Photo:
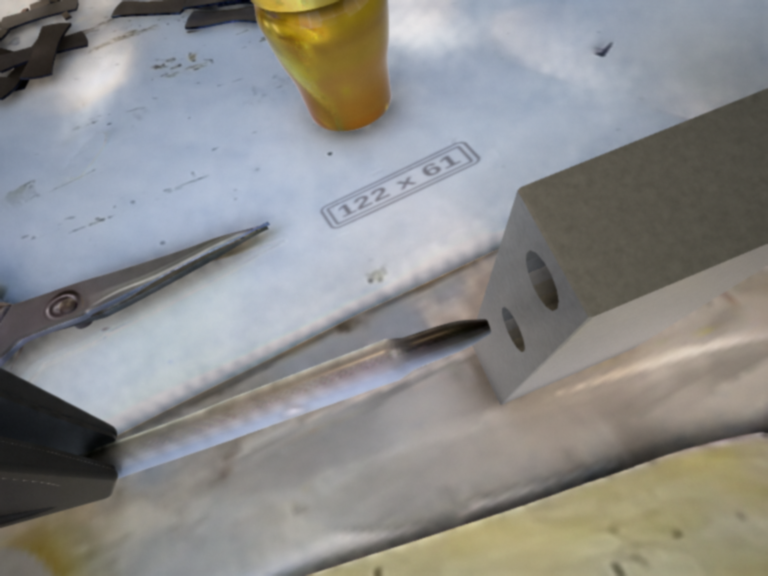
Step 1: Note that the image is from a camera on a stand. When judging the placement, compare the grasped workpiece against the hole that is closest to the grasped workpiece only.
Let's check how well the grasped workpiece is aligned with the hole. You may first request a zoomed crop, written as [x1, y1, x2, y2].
[350, 170, 590, 410]
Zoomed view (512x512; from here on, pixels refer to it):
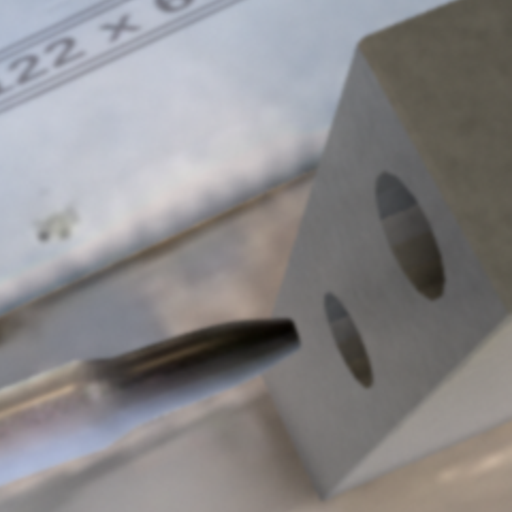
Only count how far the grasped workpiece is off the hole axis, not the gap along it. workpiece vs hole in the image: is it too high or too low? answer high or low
high
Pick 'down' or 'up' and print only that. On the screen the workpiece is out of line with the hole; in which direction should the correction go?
down
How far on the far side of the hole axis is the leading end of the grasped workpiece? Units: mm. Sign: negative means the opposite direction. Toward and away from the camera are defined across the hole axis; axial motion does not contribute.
2
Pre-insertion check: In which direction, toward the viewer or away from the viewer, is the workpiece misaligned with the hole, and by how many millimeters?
Away from the viewer, 2 mm
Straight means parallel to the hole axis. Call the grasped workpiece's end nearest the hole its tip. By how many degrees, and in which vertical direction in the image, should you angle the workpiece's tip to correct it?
3° up
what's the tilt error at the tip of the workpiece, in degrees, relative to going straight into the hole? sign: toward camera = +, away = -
+4°
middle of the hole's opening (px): (347, 340)
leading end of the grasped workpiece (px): (297, 332)
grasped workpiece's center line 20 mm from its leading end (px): (125, 393)
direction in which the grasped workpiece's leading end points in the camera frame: [0.94, -0.33, -0.02]
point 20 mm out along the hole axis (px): (176, 411)
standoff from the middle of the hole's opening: 4 mm
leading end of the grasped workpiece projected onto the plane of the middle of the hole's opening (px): (332, 318)
